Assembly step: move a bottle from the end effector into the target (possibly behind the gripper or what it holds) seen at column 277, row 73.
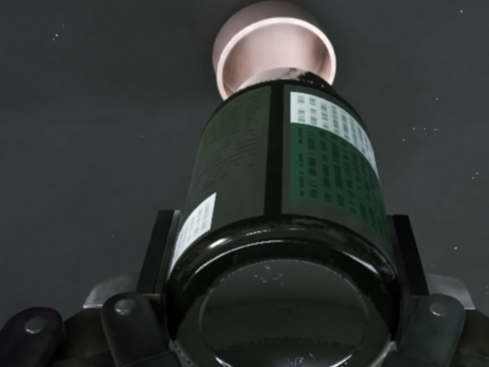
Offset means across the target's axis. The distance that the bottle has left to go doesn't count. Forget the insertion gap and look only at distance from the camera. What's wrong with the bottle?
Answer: Too far from the camera.

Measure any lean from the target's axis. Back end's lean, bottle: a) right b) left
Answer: b

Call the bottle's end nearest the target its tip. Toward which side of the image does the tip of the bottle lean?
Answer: Right

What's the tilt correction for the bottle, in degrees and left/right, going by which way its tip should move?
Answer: 9.5° left

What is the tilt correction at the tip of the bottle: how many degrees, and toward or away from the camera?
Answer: 10.4° toward the camera

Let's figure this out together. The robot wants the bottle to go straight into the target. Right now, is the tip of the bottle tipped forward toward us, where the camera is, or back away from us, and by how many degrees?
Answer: Back away from us, 10.4 degrees.

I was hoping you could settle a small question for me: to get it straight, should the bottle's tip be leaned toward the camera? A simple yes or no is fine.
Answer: Yes

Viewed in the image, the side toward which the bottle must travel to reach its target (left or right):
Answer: Right
